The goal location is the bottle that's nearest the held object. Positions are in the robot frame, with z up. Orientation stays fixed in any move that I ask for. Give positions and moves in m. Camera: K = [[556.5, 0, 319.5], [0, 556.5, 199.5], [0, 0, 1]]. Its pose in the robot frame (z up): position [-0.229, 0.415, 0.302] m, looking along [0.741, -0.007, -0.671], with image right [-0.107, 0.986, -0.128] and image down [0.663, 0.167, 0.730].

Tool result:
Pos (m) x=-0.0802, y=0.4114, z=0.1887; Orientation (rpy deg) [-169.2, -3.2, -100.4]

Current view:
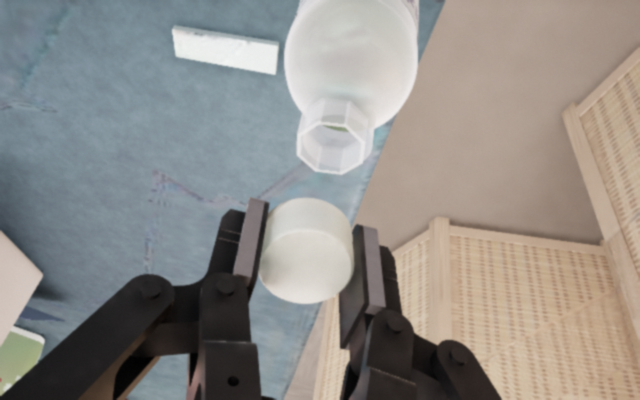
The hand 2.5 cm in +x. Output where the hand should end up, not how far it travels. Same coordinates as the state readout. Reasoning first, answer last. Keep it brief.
Now at x=-0.0802, y=0.4114, z=0.1887
Move by x=0.0250, y=0.0000, z=0.0000
x: -0.0802 + 0.0250 = -0.0552
y: 0.4114 + 0.0000 = 0.4114
z: 0.1887 + 0.0000 = 0.1887
Final answer: x=-0.0552, y=0.4114, z=0.1887
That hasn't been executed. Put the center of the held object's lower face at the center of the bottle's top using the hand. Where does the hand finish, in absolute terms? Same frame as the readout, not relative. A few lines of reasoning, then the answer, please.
Now at x=-0.0802, y=0.4114, z=0.1887
Move by x=-0.0132, y=0.0033, z=-0.0313
x: -0.0802 - 0.0132 = -0.0934
y: 0.4114 + 0.0033 = 0.4147
z: 0.1887 - 0.0313 = 0.1574
Final answer: x=-0.0934, y=0.4147, z=0.1574
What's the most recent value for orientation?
[-169.2, -3.2, -100.4]
